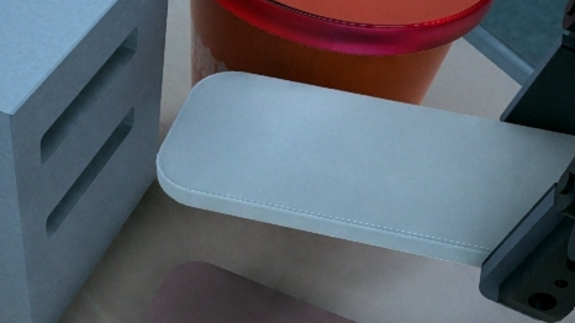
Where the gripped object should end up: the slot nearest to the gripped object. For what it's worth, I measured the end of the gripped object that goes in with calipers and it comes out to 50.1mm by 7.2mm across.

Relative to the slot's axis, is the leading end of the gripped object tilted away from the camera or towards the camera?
Away

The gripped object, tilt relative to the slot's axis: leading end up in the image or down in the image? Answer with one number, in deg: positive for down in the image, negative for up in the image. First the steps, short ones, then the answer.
Leading end at x=175, y=125
50 mm back along its center line: x=350, y=161
If it were straight, that would be at x=342, y=191
The difference has a component of 31.2 px up in the image
At about 3.67 px/mm, that's 31.2 / 3.67 = 8.5 mm
Its rear end leans asin(8.5 / 50) = 10° that way, so its leading end points down in the image
Answer: 10
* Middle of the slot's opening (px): x=92, y=91
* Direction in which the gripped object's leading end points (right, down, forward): [-0.97, -0.20, 0.12]
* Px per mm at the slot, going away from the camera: 1.3
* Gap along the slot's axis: 25.6 mm
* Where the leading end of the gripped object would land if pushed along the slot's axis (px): x=91, y=93
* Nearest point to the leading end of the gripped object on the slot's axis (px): x=175, y=123
